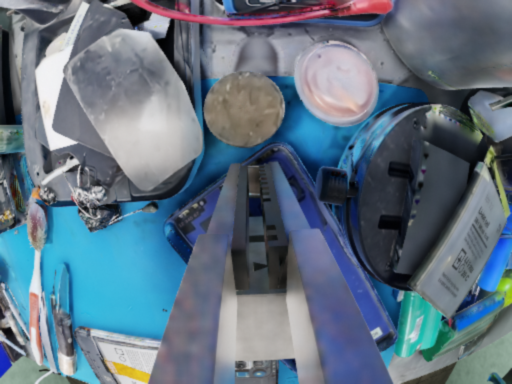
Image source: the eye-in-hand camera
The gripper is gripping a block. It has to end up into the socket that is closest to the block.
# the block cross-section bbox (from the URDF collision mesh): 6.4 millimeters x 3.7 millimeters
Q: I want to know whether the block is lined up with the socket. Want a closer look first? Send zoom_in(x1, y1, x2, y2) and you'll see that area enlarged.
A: zoom_in(190, 140, 320, 270)
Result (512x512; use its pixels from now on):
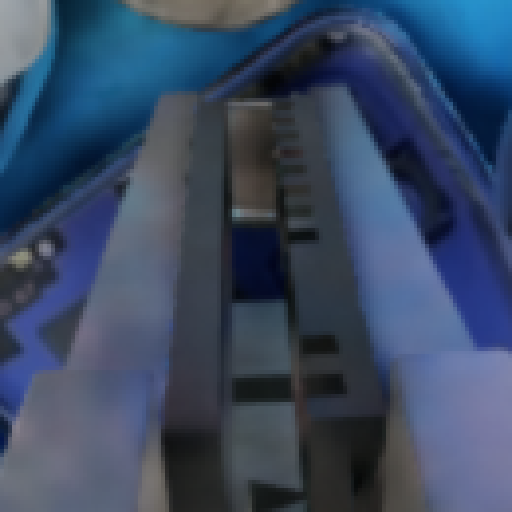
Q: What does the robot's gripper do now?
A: Twist the block 7° anticlockwise, as seen from its rear end. Then push it straight in.
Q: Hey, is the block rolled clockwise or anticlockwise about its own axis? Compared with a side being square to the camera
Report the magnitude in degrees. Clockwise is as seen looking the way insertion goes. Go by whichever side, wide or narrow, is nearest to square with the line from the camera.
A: Unclear from this view: somewhere between 21° clockwise and 9° anticlockwise. I'd look again from closer, or from another side.
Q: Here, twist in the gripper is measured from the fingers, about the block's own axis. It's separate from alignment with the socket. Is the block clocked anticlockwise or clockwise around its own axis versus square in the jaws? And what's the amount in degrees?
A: Hard to tell from this view: somewhere between 24° clockwise and 6° anticlockwise. A closer look or another angle would help.
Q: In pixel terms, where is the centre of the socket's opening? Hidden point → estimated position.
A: (267, 388)
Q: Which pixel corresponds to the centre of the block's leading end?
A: (259, 226)
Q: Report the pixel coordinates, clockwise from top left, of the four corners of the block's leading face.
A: (230, 223), (291, 222), (289, 229), (225, 230)
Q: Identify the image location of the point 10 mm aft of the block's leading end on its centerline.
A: (255, 128)
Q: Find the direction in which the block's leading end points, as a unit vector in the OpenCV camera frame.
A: [0.04, 0.98, 0.18]
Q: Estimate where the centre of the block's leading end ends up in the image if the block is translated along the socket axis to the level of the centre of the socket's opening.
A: (265, 385)
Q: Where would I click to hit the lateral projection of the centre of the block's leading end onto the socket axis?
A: (261, 228)
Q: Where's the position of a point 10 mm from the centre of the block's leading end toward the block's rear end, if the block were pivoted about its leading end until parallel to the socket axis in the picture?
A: (255, 128)
